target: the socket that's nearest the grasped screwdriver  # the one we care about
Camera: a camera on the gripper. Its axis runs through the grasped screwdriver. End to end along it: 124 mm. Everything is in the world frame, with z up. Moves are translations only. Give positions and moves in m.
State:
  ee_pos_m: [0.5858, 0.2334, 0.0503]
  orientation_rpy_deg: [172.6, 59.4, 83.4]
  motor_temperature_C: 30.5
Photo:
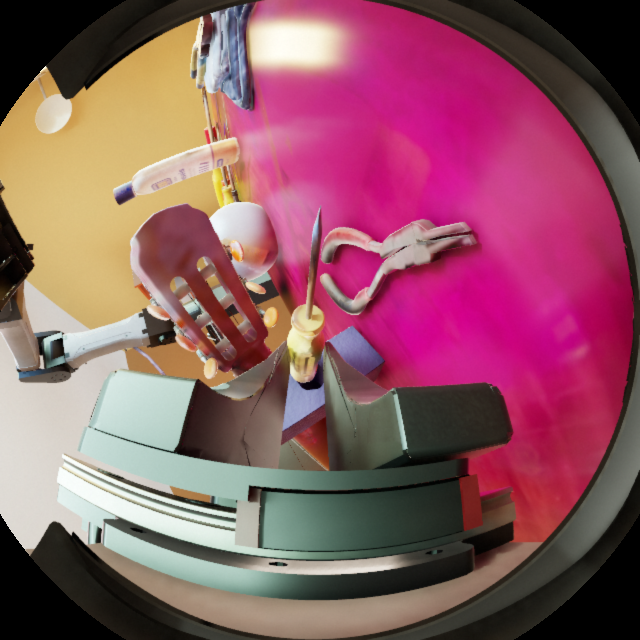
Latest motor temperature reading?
30.5 C

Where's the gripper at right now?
[0.5858, 0.2334, 0.0503]
